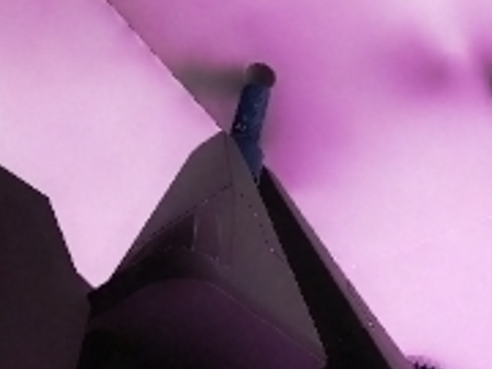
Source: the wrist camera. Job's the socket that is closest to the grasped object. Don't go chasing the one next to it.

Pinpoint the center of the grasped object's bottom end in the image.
(256,91)
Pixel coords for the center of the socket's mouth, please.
(259,76)
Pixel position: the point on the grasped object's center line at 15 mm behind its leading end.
(244,135)
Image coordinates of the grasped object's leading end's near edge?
(260,83)
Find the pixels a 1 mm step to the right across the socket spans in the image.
3.5
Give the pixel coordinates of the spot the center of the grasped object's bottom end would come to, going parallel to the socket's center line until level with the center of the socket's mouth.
(258,86)
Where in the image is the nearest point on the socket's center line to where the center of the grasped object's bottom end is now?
(257,81)
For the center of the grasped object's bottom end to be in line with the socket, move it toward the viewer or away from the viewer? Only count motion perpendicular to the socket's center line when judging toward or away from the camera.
Toward
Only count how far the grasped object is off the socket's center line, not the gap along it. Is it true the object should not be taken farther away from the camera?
Yes
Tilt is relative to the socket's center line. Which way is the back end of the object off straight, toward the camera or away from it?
Away from the camera, by 12°.
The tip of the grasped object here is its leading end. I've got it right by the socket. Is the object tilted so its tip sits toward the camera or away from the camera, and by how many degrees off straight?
Tip toward the camera, 12°
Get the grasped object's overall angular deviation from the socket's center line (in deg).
13°
